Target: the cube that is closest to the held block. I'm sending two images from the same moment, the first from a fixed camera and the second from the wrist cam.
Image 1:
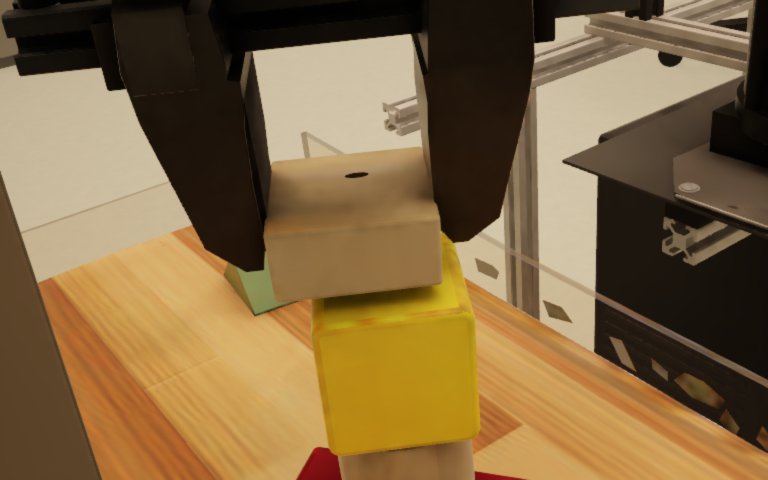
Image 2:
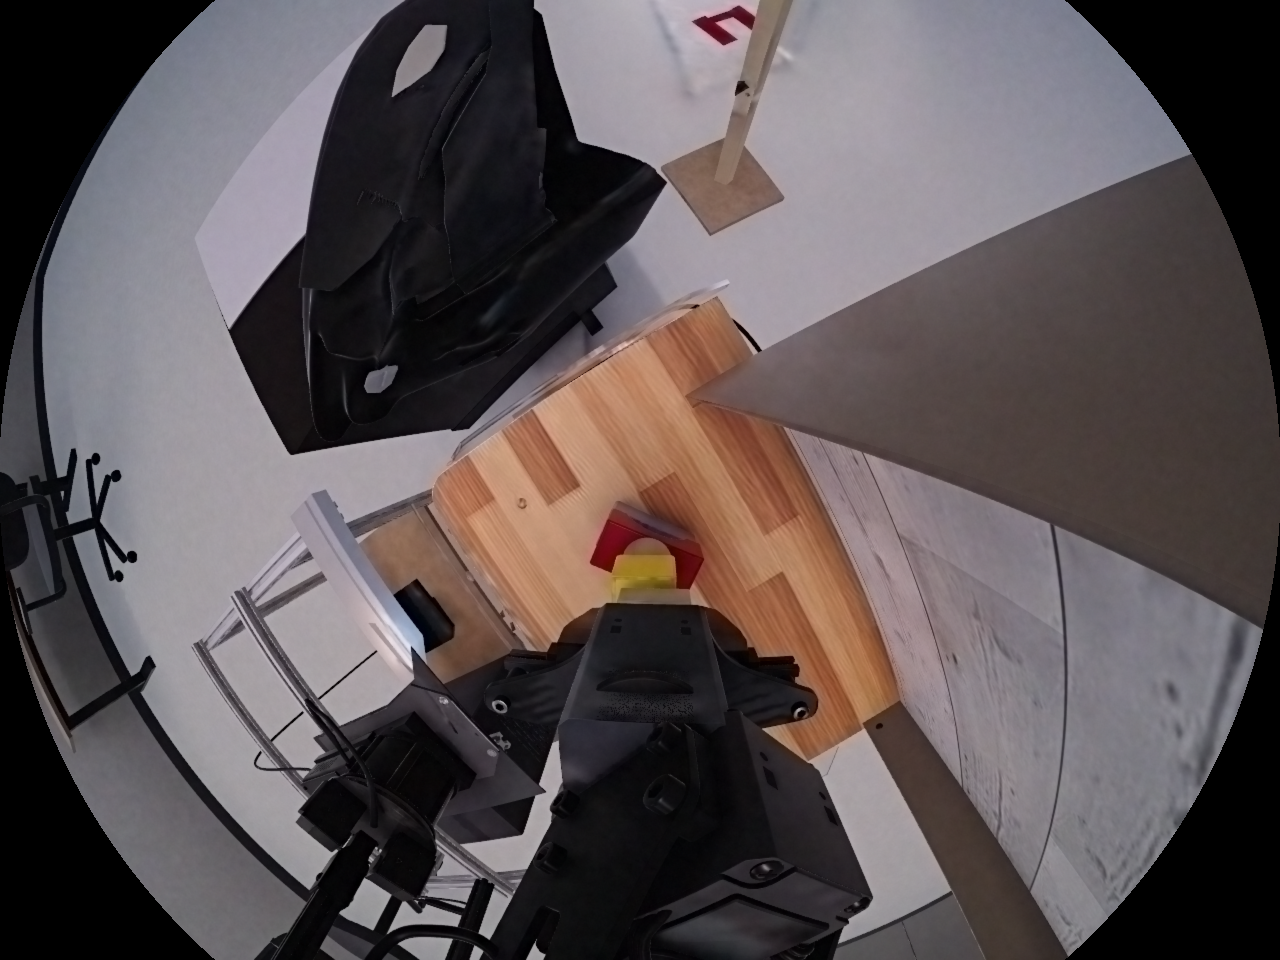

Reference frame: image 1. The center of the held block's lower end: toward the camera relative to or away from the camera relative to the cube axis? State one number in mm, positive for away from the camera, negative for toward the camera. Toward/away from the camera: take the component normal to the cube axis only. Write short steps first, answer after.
Image 1: leading end at (356, 253), cube at (386, 274)
Image 2: leading end at (654, 618), cube at (643, 608)
Let g be the gap along the axis, d the offset away from image 1's camera, and s the offset to the right in image 1
s ≈ -5.1 mm
In image 1 it looks 4.6 mm out along the axis: 0.86 g + 0.51 d + 0.01 s = 4.6
In image 2 it looks 4.1 mm out along the axis: 0.44 g + 0.89 d + 0.08 s = 4.1
Solving: g = 3.4 mm, d = 3.4 mm
Answer: 3.4
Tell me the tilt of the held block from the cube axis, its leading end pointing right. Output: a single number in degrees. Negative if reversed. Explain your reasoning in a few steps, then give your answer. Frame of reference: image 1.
Leading end at (356, 253)
10 mm back along its center line: (350, 206)
If it were straight, that would be at (350, 205)
The difference has a component of 0.2 px left
At about 5.48 px/mm, that's 0.2 / 5.48 = 0.0 mm
Its tail end leans asin(0.0 / 10) = 0° that way
Answer: 0
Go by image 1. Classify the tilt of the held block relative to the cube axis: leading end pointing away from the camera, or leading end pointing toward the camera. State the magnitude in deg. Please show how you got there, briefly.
If it were straight, the held block would be seen about 61° from end-on
It's seen about 60° from end-on
Its tail end leans 61 - 60 = 1° toward the camera, so its leading end points away from the camera
Answer: Away, 1°
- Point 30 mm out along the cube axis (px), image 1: (370, 124)
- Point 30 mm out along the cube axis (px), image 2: (639, 642)
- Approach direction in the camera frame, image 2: [0.05, -0.17, 0.98]
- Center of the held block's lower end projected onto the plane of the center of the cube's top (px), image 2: (654, 615)
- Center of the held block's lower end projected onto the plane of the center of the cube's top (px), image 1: (358, 268)
